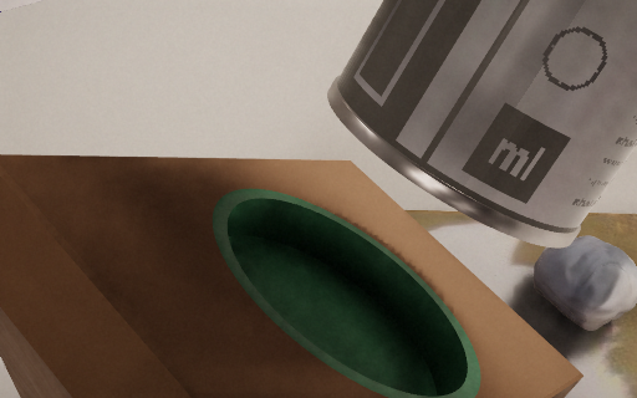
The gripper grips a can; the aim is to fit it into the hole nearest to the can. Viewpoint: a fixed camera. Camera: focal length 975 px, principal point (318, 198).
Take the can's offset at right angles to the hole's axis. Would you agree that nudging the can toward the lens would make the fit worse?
No
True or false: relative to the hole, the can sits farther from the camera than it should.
True
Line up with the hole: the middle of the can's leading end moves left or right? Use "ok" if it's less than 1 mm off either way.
ok
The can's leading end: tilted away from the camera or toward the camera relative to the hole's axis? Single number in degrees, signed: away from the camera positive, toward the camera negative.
0
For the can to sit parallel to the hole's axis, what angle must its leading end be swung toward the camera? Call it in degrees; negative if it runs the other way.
0
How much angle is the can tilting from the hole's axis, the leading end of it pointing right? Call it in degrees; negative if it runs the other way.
4
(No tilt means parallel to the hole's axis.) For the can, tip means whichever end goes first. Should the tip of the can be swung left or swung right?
It should be swung left.
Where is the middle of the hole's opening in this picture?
(350, 289)
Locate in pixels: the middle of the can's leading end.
(450, 161)
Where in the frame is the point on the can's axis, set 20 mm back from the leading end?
(497, 89)
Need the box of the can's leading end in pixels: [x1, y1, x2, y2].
[327, 84, 572, 248]
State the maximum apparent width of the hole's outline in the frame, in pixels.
288 px
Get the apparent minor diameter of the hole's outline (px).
115 px
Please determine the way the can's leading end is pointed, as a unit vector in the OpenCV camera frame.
[-0.48, 0.81, 0.33]
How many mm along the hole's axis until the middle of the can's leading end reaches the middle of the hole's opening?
36.7 mm
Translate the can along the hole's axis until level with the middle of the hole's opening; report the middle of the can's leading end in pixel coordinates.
(363, 277)
